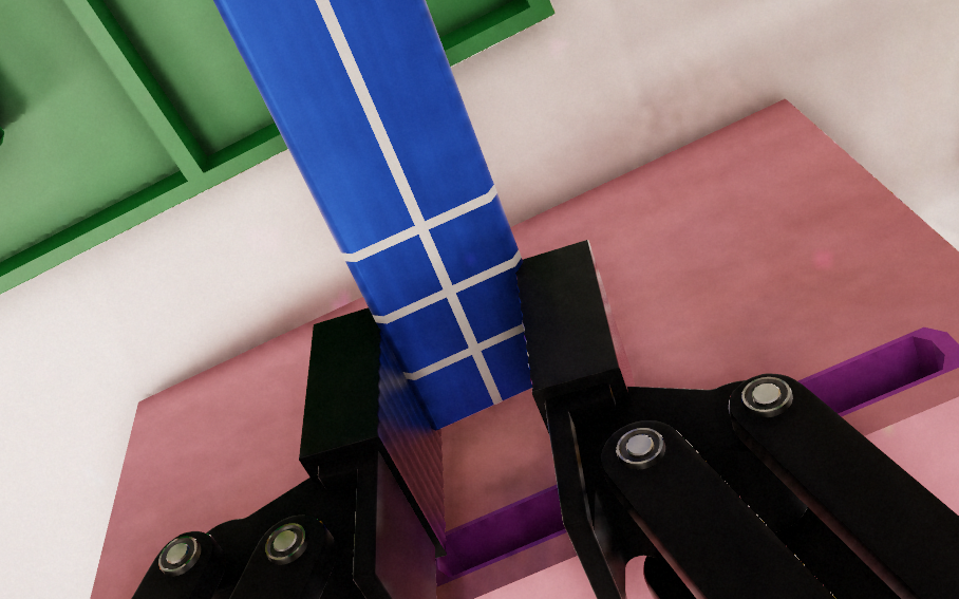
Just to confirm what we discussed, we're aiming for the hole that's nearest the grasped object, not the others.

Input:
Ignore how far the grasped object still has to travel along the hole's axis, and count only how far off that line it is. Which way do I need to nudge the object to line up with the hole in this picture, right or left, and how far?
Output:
Left, 5 mm
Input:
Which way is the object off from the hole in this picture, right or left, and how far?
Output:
Right, 5 mm
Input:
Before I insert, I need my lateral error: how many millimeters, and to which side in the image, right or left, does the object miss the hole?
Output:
5 mm, right
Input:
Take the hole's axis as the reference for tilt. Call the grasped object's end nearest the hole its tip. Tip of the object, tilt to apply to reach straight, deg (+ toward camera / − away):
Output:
5°
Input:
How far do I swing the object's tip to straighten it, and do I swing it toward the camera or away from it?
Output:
5°, toward the camera
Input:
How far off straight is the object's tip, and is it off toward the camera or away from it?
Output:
5°, away from the camera
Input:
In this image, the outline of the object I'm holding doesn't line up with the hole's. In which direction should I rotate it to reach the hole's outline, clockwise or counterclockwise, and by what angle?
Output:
Clockwise, 6°.
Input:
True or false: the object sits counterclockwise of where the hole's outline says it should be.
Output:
True.
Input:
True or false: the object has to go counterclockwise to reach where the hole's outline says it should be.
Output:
False.
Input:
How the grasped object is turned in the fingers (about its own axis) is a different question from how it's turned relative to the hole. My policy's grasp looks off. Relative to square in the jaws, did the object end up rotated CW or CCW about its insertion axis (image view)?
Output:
CCW
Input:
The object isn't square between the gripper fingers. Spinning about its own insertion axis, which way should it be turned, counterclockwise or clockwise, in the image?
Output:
clockwise
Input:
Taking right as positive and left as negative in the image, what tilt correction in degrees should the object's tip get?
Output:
4°
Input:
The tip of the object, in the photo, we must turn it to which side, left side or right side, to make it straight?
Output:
right
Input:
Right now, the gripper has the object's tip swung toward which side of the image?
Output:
Left
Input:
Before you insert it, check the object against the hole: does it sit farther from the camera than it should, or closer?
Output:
Farther
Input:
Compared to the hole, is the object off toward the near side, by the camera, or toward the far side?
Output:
Toward the far side, 8 mm.
